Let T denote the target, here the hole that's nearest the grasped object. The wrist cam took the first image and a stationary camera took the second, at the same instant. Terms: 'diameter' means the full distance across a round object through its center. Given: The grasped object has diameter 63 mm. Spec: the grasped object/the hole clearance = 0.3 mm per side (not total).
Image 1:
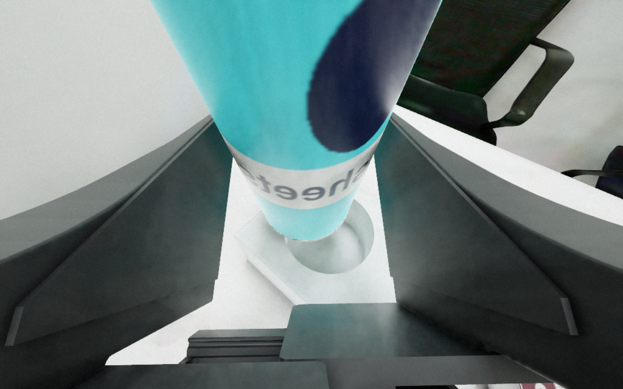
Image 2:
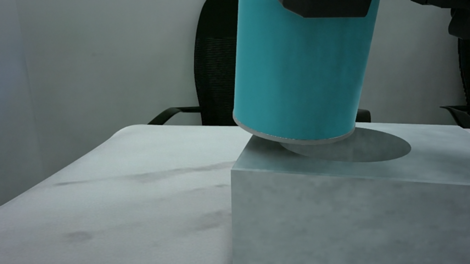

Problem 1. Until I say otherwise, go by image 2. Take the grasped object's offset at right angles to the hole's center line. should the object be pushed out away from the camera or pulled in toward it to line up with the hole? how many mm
pulled in toward the camera, 3 mm
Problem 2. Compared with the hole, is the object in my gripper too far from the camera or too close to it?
It's too far from the camera.
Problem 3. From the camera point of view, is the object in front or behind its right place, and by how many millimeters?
Behind, 3 mm
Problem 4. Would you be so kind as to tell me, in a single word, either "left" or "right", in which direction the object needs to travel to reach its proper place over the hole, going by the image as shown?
right
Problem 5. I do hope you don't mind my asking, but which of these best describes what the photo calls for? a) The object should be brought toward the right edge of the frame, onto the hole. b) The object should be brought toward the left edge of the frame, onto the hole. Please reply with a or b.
a
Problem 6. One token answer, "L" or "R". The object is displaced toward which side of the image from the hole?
L
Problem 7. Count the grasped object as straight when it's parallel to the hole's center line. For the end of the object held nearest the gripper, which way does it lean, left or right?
right
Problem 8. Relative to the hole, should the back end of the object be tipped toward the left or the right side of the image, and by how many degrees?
Toward the left side, 5.5 degrees
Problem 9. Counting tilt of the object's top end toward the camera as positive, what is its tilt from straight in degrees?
8.2°
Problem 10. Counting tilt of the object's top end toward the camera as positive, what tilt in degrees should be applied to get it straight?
-8.2°
